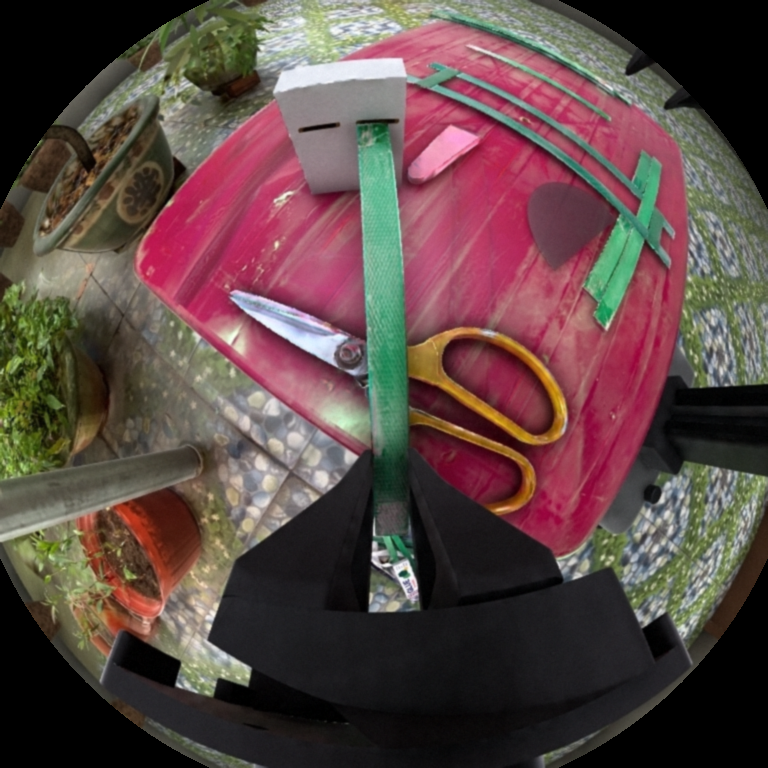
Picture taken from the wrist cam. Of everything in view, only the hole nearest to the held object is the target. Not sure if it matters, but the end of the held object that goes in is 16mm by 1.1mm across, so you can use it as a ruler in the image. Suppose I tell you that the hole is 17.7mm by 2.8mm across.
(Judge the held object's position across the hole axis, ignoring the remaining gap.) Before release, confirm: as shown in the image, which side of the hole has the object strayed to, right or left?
Left
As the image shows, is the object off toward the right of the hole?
No
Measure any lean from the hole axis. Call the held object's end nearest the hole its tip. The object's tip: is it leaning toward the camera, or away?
toward
